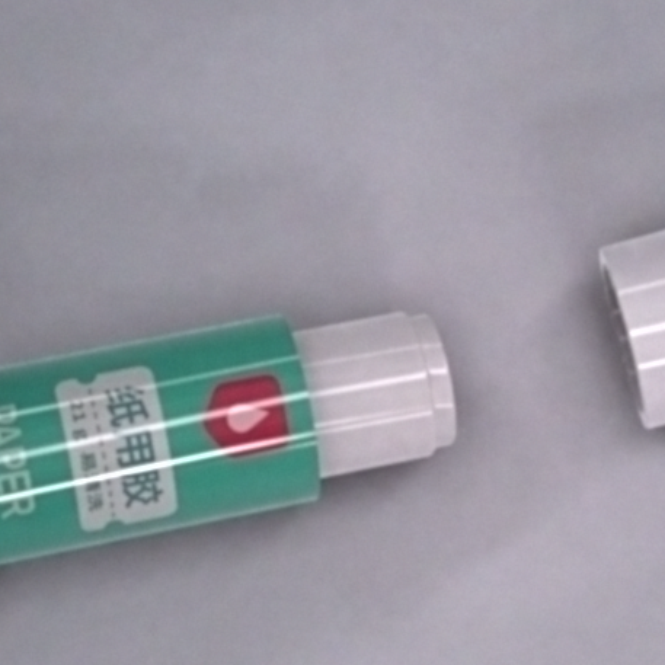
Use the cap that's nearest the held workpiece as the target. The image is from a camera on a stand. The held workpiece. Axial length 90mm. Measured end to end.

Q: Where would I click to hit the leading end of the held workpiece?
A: [438, 379]

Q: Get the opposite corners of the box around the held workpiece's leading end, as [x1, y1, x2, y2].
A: [421, 314, 456, 443]

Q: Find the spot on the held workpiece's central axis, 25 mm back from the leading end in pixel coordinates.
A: [255, 415]

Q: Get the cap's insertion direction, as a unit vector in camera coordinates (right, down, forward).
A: [0.97, -0.25, 0.02]

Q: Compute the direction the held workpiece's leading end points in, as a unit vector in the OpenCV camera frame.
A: [0.96, -0.19, 0.20]

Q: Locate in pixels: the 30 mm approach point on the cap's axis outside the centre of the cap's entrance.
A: [406, 394]

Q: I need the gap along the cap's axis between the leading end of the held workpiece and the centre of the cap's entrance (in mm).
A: 25.3

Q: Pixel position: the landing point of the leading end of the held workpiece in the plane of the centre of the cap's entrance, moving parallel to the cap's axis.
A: [622, 331]

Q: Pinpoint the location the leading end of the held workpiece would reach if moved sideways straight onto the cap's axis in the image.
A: [440, 386]

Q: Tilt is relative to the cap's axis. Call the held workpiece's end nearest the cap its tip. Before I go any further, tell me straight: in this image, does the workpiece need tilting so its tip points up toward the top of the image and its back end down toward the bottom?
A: Yes

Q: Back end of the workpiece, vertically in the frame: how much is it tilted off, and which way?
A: 3°, up

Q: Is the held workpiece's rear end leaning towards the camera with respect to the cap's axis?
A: Yes

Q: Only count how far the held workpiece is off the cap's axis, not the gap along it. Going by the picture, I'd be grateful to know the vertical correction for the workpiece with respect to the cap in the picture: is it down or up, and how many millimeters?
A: Down, 0.9 mm

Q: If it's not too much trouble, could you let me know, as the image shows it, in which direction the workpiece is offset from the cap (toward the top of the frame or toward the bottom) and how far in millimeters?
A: Toward the top of the frame, 0.9 mm

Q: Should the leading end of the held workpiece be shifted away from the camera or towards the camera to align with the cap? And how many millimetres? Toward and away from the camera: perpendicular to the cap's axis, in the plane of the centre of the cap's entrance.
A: Unclear from this view: somewhere between 0.0 mm and 13.0 mm away. A closer look or another angle would help.
